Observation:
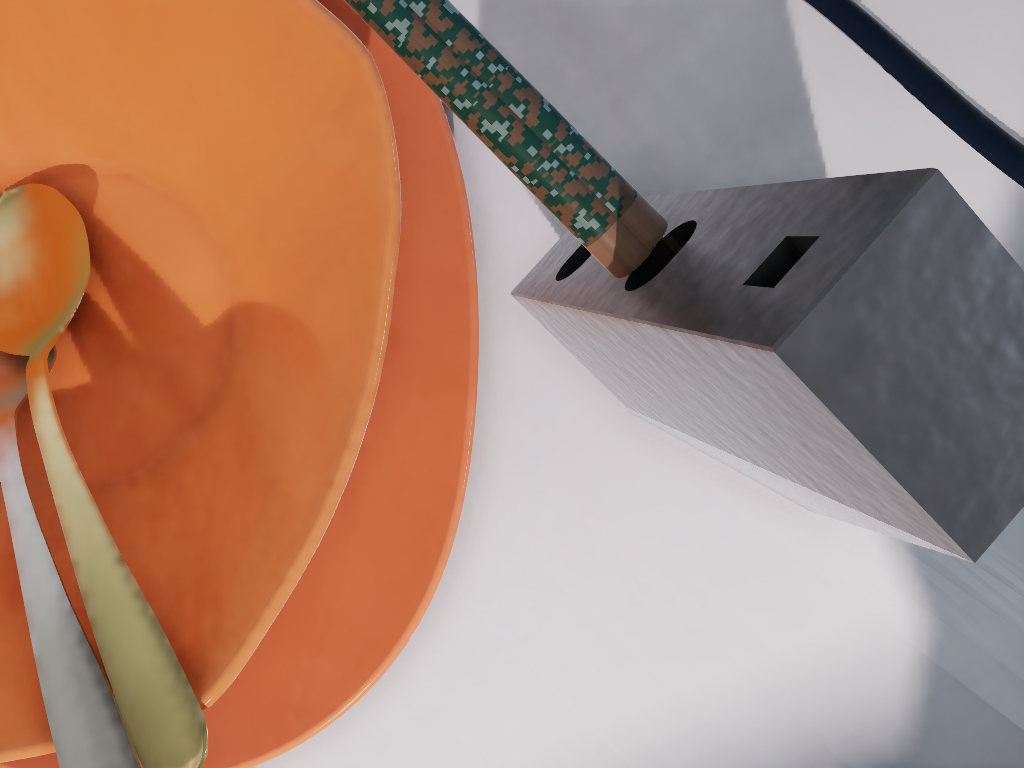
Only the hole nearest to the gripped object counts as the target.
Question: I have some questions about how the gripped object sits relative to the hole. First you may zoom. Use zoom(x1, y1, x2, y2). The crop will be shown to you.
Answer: zoom(430, 30, 780, 380)
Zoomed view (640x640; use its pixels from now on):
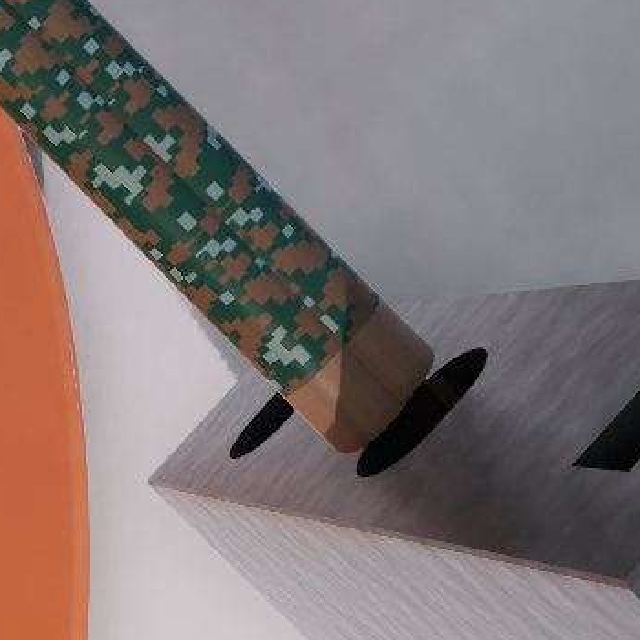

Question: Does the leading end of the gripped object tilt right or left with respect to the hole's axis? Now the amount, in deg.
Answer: 1° right

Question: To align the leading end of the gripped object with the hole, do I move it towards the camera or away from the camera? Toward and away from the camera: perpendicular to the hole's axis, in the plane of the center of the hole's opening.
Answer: towards

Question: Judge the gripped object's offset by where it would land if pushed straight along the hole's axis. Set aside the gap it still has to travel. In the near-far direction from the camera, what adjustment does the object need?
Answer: Move it nearer the camera.

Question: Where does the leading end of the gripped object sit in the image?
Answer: (390, 406)

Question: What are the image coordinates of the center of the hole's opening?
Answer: (420, 412)

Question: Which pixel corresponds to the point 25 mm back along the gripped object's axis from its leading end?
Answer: (209, 222)

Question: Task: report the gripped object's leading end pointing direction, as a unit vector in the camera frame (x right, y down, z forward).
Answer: [0.71, 0.66, 0.25]

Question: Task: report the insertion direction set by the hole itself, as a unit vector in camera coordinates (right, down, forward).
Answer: [0.70, 0.66, 0.26]

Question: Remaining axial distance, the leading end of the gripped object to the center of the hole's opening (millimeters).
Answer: 2 mm

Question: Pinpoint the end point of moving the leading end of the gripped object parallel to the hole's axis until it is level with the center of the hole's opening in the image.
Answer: (401, 417)
